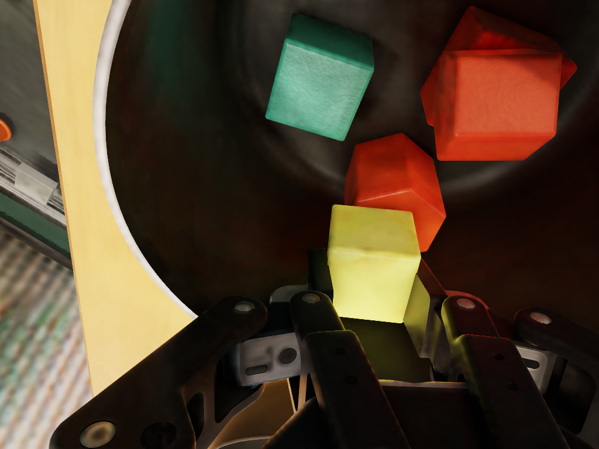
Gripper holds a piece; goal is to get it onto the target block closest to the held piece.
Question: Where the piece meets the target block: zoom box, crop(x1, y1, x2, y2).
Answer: crop(260, 100, 540, 380)
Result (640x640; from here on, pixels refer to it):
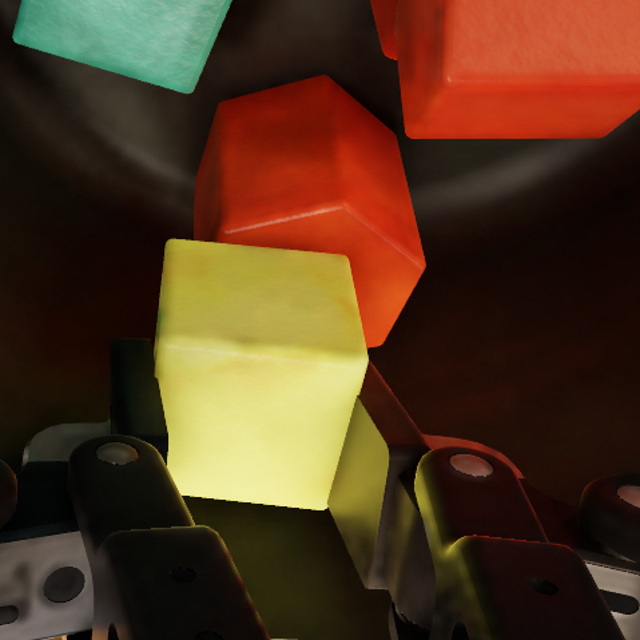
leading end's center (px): [243, 320]
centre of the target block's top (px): [305, 291]
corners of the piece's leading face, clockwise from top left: [166, 234], [349, 251], [313, 398], [150, 382]
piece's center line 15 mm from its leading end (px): [246, 376]
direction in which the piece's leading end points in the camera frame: [0.10, -0.58, 0.81]
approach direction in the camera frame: [0.09, -0.69, 0.71]
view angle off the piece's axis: 37°
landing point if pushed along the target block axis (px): [242, 293]
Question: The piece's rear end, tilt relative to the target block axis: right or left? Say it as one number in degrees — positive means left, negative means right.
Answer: -1
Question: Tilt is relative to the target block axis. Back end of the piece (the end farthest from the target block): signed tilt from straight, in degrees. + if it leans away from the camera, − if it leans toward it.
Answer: -9°
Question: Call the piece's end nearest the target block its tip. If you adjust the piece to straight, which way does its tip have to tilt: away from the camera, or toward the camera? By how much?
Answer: Toward the camera, 9 degrees
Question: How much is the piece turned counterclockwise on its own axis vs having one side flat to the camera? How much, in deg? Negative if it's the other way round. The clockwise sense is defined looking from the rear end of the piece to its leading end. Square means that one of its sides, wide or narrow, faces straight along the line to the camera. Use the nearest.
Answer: -10
